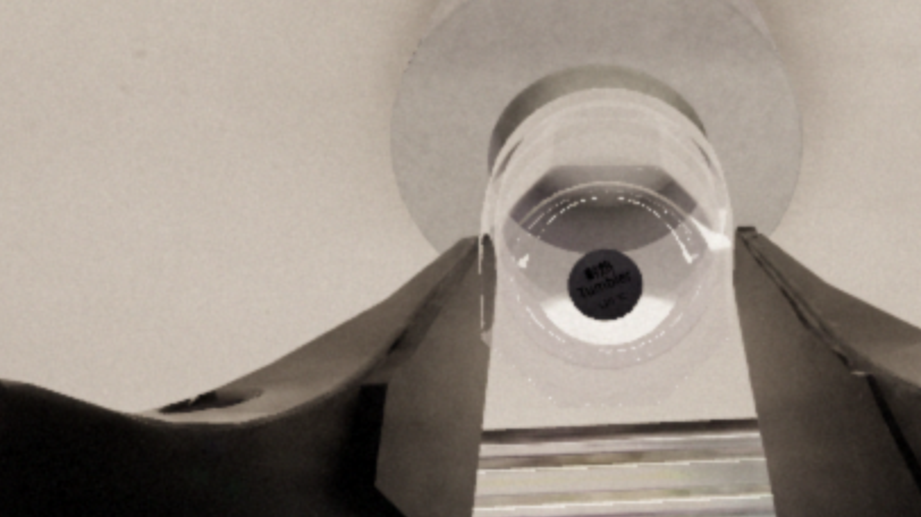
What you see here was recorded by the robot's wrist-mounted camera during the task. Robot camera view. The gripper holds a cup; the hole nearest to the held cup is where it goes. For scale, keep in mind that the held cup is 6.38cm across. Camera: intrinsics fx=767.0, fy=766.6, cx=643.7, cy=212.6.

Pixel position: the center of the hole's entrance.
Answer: (600, 167)
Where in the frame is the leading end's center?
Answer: (608, 209)
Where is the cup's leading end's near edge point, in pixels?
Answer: (607, 87)
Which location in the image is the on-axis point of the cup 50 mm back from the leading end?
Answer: (607, 257)
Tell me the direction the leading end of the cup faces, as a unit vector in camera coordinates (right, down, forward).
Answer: [-0.04, -0.20, 0.98]
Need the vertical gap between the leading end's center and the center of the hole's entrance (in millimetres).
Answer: 24 mm
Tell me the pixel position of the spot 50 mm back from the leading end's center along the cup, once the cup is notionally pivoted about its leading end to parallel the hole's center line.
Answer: (610, 343)
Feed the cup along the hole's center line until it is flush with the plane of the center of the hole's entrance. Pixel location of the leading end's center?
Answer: (607, 162)
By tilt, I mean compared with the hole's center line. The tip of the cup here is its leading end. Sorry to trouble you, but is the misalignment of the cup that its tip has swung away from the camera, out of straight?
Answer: Yes
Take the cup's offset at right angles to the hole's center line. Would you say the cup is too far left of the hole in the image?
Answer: No
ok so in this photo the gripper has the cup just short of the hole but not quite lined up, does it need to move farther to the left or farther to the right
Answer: farther to the left
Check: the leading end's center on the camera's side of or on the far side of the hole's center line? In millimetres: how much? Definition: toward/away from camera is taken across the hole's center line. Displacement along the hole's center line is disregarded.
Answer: Camera's side, 2 mm
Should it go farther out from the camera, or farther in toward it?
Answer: Farther out from the camera, 2 mm.
